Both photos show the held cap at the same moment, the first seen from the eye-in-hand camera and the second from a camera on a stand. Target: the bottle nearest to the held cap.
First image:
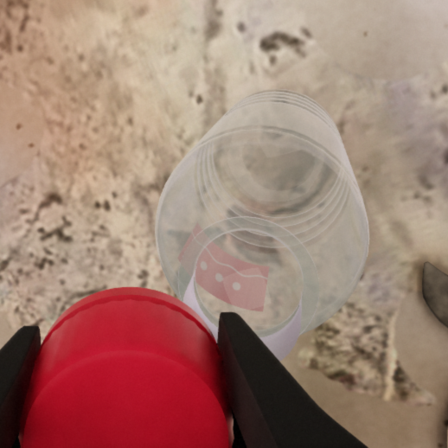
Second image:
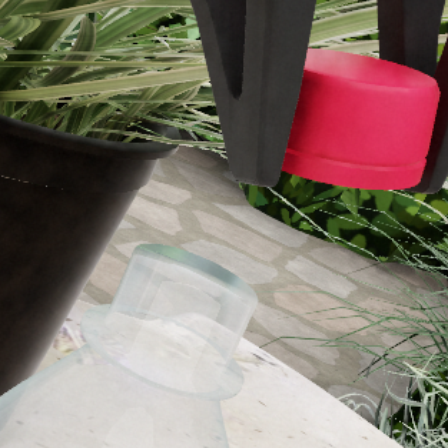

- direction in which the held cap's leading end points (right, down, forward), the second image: [-0.16, 0.92, 0.35]
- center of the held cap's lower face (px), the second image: [334, 162]
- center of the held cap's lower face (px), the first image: [129, 373]
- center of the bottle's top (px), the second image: [196, 274]
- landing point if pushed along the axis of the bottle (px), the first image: [165, 303]
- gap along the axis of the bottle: 29 mm
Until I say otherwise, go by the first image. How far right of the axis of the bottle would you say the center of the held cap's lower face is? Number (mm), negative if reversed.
-16
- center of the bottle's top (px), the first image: [240, 315]
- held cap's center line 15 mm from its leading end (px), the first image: [127, 432]
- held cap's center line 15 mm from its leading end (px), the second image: [351, 81]
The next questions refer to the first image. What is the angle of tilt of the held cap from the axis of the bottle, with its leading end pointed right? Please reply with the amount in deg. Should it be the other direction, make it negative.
-13.9
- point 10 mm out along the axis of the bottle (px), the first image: [235, 338]
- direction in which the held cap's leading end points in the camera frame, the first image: [-0.02, -0.17, 0.98]
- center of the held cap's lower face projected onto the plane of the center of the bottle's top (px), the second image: [271, 297]
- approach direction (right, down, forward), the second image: [-0.39, 0.87, 0.29]
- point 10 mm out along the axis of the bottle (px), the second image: [217, 227]
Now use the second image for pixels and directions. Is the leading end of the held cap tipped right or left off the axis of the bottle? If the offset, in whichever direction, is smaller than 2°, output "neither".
right
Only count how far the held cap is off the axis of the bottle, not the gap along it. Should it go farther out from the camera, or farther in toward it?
Farther in toward the camera, 7 mm.
